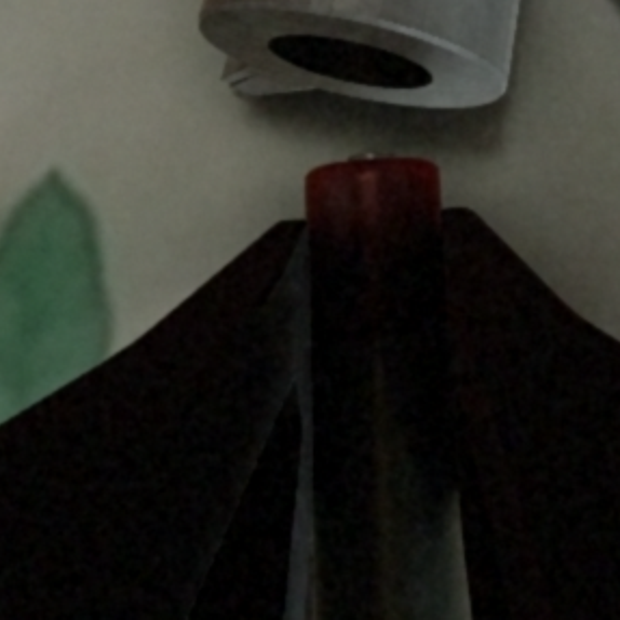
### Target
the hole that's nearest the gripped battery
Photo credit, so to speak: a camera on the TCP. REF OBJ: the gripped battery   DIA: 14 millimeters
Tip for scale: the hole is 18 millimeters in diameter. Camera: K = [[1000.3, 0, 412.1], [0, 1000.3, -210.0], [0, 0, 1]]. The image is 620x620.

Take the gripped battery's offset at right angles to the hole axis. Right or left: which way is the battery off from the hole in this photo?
It's off to the right.
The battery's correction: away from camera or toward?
Toward the camera.
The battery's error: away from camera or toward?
Away from the camera.
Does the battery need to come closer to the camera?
Yes.
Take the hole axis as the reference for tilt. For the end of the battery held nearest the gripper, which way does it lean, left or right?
right
